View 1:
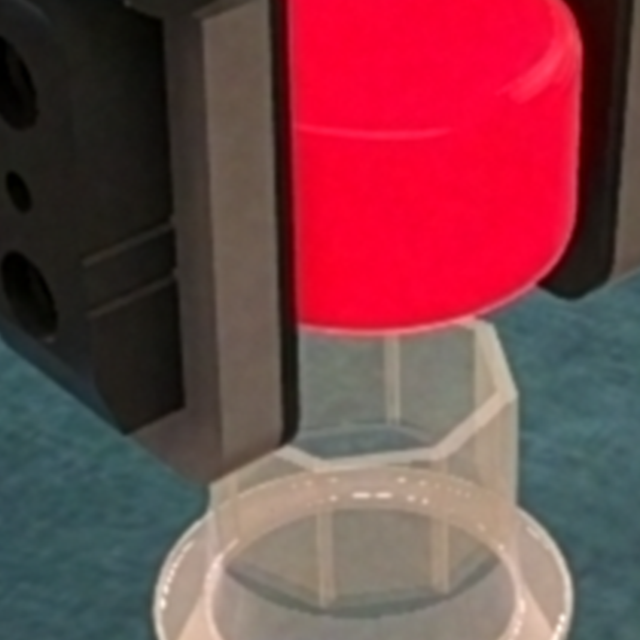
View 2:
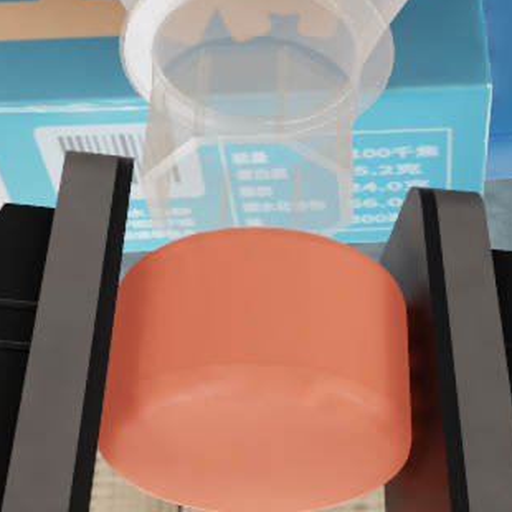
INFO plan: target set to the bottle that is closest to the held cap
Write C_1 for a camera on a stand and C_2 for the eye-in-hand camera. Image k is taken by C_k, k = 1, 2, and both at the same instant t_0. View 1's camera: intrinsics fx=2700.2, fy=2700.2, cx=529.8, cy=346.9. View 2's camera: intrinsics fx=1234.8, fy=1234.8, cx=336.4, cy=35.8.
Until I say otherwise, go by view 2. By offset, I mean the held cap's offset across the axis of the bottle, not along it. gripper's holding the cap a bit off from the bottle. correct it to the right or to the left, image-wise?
to the left

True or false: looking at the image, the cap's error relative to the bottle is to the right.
True

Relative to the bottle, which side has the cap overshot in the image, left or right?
Right
